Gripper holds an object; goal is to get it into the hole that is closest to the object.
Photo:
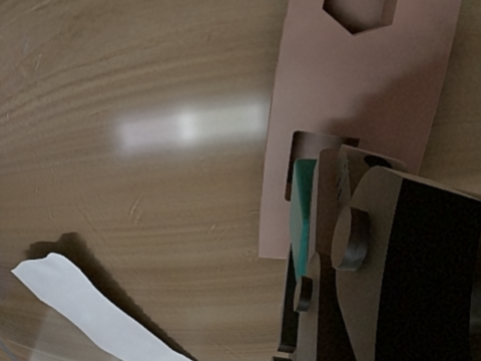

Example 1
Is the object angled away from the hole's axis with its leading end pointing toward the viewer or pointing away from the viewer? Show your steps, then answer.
If it were straight, the object would be seen about 30° from end-on
It's seen about 42° from end-on
Its rear end leans 42 - 30 = 12° away from the viewer, so its leading end points toward the viewer
So: toward
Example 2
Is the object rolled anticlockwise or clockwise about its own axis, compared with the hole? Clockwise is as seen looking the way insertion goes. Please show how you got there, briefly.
Across its leading end, its midline runs from (290, 192) to (373, 192)
Matched to the hole, that would run from (290, 190) to (372, 194)
So it's rolled about 3° anticlockwise
So: anticlockwise
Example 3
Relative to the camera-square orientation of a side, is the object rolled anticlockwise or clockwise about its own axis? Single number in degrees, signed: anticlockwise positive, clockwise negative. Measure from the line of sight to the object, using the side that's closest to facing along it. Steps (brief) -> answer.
Across its leading end, its midline runs from (290, 192) to (373, 192)
Square to the camera, that would run from (292, 204) to (374, 181)
So it's rolled about 21° clockwise
So: -21
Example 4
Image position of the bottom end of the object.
(333, 193)
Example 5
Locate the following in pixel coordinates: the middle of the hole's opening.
(326, 171)
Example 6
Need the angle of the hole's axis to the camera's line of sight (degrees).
25°
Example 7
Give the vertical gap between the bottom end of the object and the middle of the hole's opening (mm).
16.1 mm
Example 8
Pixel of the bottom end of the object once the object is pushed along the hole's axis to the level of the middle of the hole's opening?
(327, 171)
